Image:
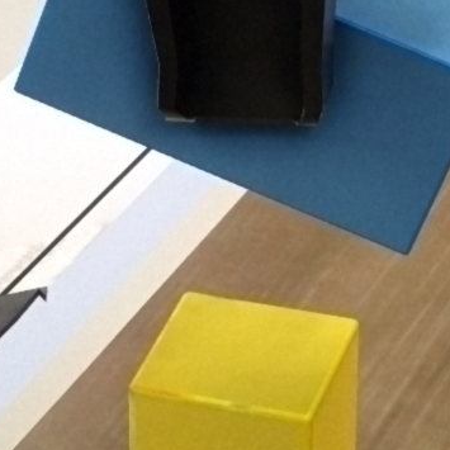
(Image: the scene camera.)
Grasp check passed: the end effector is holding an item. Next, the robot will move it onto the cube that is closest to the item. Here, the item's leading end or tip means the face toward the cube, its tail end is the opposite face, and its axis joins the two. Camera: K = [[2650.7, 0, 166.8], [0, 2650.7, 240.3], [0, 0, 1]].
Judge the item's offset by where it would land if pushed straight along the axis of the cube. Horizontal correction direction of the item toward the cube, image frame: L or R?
R
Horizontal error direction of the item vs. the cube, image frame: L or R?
L
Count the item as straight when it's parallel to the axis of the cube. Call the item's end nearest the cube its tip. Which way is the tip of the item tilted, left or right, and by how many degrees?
Left, 20 degrees
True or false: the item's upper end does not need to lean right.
true
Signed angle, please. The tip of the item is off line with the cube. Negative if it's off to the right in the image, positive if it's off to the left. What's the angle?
20°
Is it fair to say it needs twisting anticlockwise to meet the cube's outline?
No
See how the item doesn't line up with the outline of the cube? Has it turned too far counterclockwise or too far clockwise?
counterclockwise
